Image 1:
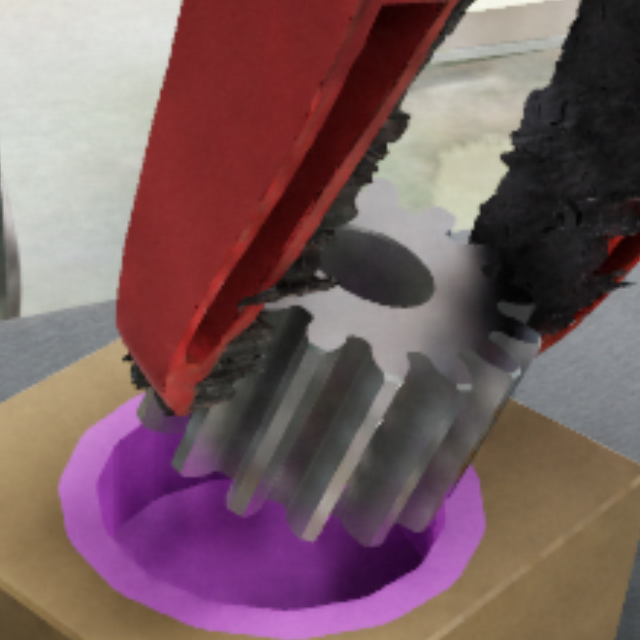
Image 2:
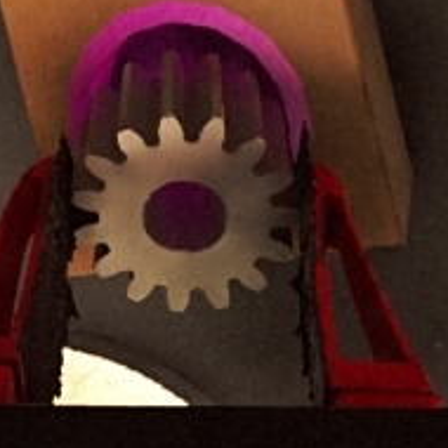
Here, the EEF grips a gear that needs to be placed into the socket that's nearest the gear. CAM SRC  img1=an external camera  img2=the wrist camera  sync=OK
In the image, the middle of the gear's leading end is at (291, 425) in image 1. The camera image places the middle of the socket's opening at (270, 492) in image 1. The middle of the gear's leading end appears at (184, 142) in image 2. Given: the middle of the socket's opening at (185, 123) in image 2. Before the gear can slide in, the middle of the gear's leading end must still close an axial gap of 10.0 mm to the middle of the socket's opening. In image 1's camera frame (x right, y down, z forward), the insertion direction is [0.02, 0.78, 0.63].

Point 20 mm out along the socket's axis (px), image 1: (278, 362)
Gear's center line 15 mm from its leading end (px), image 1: (338, 331)
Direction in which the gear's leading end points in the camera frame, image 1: [-0.29, 0.71, 0.64]
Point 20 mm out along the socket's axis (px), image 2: (160, 157)
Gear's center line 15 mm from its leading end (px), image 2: (184, 185)
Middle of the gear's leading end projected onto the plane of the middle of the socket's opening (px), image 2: (195, 126)
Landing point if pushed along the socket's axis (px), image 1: (286, 488)

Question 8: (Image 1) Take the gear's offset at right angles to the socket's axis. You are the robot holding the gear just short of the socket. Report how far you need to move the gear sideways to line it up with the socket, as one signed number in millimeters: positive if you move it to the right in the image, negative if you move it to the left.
-2.1 mm

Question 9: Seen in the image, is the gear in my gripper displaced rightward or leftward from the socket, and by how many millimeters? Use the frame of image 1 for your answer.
Rightward, 2.1 mm

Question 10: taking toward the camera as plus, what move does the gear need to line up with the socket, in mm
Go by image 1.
+1.1 mm

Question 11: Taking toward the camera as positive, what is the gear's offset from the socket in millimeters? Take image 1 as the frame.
-1.1 mm

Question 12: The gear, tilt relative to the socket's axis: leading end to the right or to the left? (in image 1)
Left

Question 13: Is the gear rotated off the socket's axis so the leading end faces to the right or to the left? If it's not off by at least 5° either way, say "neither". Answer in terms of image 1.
Left

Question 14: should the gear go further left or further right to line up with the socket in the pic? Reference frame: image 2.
further left

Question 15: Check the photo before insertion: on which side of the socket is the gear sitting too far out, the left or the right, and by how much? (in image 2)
The right, 2.3 mm
